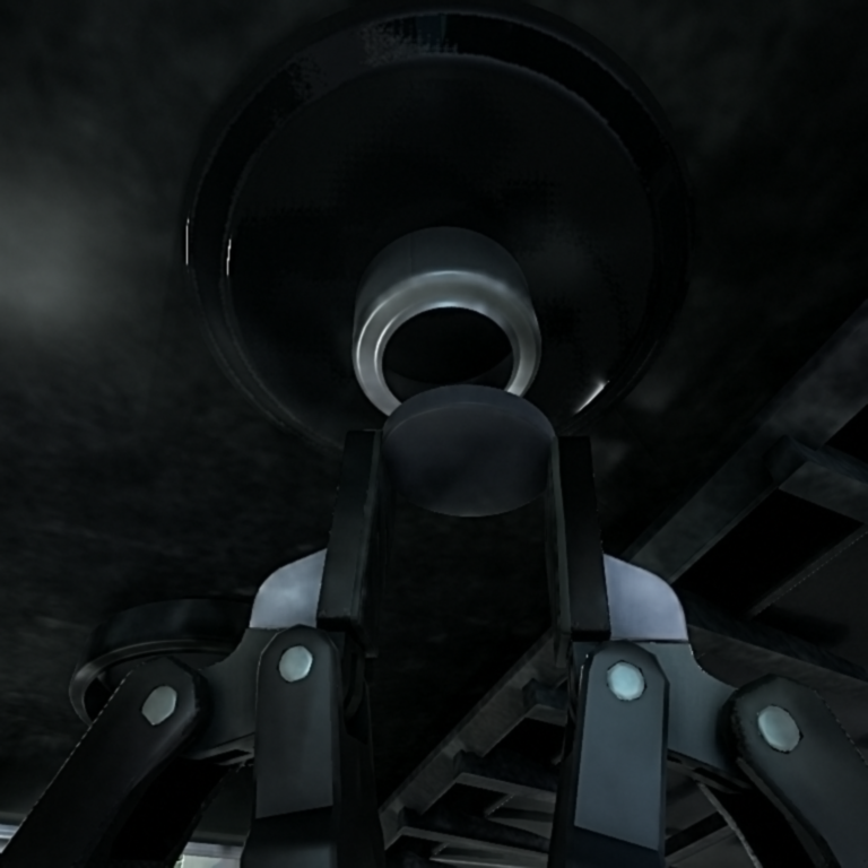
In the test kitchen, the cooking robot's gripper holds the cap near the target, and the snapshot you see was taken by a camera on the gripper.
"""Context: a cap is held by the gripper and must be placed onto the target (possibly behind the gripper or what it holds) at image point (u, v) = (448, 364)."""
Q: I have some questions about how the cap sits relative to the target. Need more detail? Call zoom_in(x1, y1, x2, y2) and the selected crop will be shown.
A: zoom_in(310, 160, 660, 510)
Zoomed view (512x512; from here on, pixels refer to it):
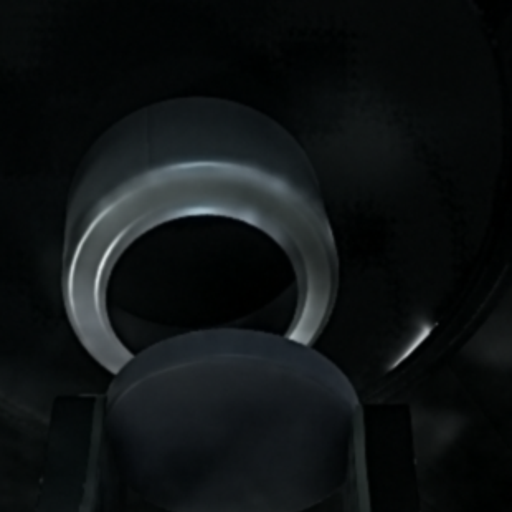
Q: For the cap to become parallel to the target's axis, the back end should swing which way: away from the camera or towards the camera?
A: towards
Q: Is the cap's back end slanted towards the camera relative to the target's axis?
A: no
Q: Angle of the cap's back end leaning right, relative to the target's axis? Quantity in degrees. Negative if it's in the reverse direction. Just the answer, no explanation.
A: -7
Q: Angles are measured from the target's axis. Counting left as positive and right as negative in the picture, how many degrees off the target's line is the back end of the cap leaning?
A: 7°
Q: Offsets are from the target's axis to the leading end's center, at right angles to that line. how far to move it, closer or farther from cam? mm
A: closer, 2 mm
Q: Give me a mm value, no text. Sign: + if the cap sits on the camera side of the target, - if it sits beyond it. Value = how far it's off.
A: -2
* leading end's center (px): (230, 417)
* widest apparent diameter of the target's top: 204 px
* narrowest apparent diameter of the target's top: 173 px
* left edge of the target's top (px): (100, 312)
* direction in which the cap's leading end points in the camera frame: [0.06, -0.75, 0.66]
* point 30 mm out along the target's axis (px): (216, 423)
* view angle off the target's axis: 33°
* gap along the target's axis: 27 mm
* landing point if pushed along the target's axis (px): (216, 308)
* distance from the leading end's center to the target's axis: 3 mm
